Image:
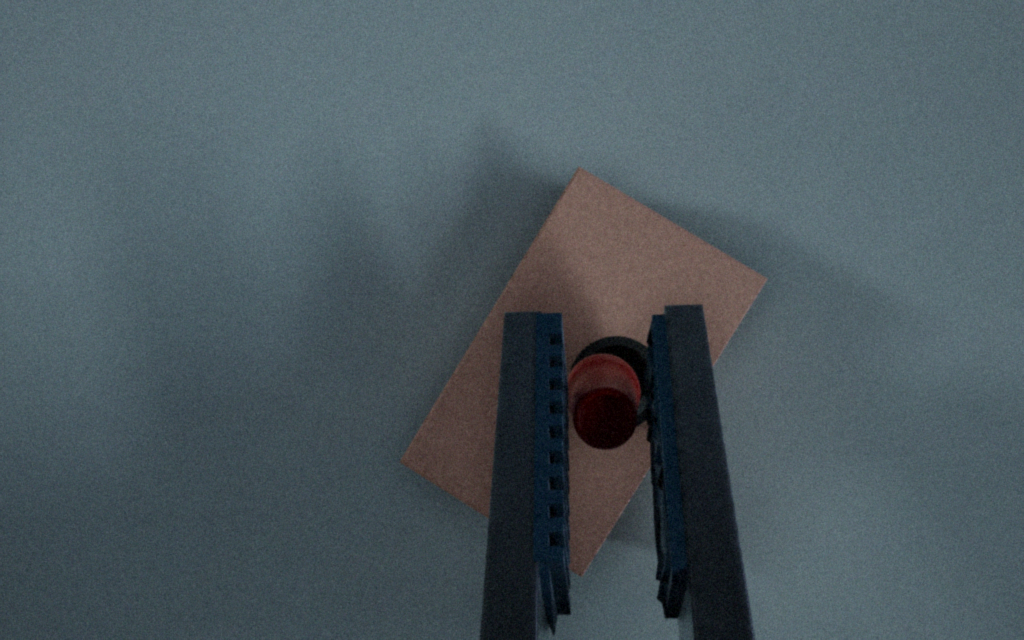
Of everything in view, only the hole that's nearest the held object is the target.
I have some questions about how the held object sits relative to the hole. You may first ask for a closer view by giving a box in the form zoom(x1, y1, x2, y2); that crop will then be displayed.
zoom(500, 310, 690, 500)
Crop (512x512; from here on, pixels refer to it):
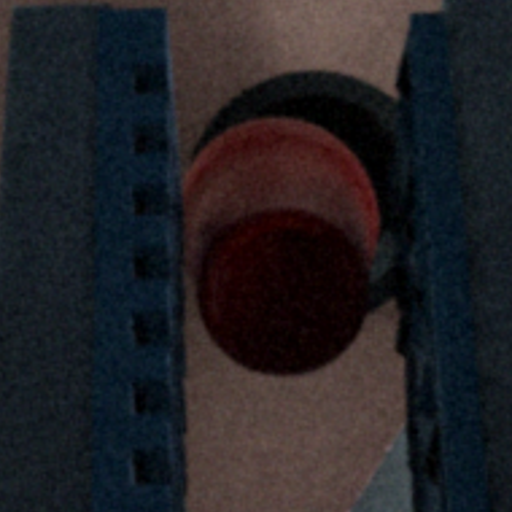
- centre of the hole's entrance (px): (313, 197)
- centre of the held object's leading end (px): (276, 214)
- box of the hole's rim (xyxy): [209, 94, 417, 301]
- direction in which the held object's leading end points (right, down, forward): [0.09, -0.07, 0.99]
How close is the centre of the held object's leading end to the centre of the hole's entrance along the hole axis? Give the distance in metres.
Unclear when looking along the axis: about 0.0040 to 0.0230 m. A look from the side would settle it.
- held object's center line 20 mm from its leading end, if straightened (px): (283, 240)
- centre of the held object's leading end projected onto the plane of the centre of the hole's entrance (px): (274, 205)
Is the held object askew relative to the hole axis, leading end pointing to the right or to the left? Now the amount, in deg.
right, 1°
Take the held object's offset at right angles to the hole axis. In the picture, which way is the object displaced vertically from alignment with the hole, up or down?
Down
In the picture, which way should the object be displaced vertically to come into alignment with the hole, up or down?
Up
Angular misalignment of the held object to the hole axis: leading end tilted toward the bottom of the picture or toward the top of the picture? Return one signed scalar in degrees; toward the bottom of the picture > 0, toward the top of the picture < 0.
-4
